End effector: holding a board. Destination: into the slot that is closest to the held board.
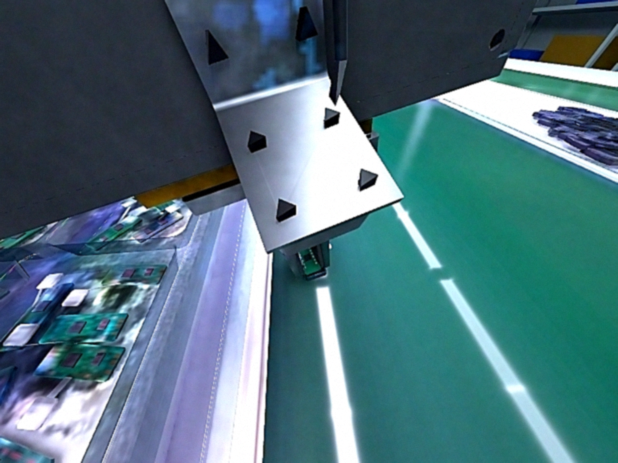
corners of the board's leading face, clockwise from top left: [292, 242], [306, 237], [321, 269], [305, 275]
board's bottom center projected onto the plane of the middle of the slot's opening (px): [306, 260]
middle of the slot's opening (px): [308, 256]
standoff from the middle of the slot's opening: 5.8 mm
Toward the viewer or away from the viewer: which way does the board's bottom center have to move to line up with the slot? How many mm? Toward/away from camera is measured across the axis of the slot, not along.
3.1 mm away
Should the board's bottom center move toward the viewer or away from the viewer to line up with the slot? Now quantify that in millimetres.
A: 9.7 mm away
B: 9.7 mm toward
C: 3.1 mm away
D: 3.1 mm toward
C
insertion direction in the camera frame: [-0.02, 0.70, 0.71]
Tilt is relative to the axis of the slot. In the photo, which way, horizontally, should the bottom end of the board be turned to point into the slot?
Left
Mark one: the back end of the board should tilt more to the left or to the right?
right
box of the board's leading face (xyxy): [292, 237, 321, 275]
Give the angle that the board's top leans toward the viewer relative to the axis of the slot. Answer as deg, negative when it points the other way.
+8
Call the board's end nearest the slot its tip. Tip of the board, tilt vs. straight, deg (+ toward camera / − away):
-8°
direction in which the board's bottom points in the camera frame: [0.13, 0.60, 0.79]
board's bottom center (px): [306, 255]
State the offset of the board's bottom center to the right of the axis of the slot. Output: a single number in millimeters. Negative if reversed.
-1.6
